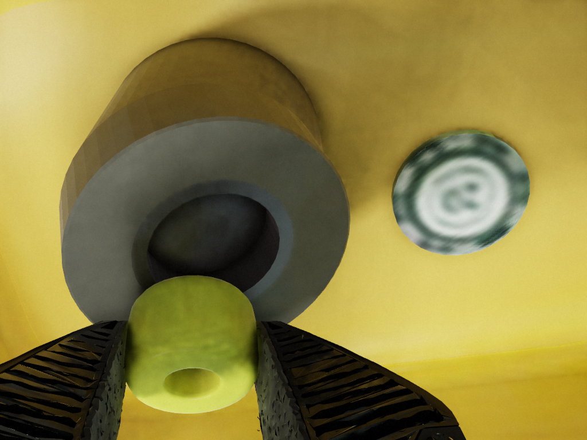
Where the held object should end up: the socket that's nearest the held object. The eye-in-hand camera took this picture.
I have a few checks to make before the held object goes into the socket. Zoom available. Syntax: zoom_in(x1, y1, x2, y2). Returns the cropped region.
zoom_in(0, 80, 360, 440)
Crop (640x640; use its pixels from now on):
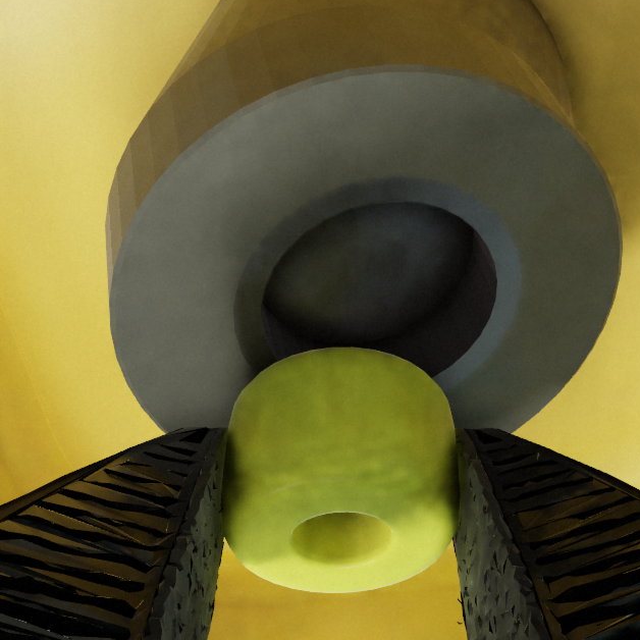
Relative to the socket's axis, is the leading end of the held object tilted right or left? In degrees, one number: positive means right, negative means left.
13
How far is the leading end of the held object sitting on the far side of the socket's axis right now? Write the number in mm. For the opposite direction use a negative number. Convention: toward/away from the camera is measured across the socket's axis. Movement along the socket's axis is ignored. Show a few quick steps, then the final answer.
Leading end at [342, 408], socket at [382, 303]
Gap along the axis ≈ 5.6 mm
Pushed straight in, it lands at [334, 380]
Its miss has a component of 59.1 px to the far side
Scale that way ≈ 6.02 px/mm
Offset = 59.1 / 6.02 = 9.8 mm
=> 9.8
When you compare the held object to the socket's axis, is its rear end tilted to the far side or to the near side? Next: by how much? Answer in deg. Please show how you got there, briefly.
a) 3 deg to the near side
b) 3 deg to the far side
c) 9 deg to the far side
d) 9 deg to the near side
Leading end at [342, 408]
10 mm back along its center line: [342, 474]
If it were straight, that would be at [357, 462]
The difference has a component of 9.1 px to the far side
At about 5.92 px/mm, that's 9.1 / 5.92 = 1.5 mm
Its rear end leans asin(1.5 / 10) = 9° that way, so its leading end points to the near side
=> c
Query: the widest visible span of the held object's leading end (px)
212 px
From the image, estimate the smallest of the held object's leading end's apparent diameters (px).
127 px
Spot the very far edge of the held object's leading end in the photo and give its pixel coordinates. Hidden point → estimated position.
[366, 466]
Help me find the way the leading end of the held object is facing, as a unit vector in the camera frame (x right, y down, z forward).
[-0.10, -0.71, 0.69]
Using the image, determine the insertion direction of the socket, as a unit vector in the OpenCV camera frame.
[-0.30, -0.55, 0.78]
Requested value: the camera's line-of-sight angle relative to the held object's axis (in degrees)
53 deg
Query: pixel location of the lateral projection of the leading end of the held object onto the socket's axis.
[391, 329]
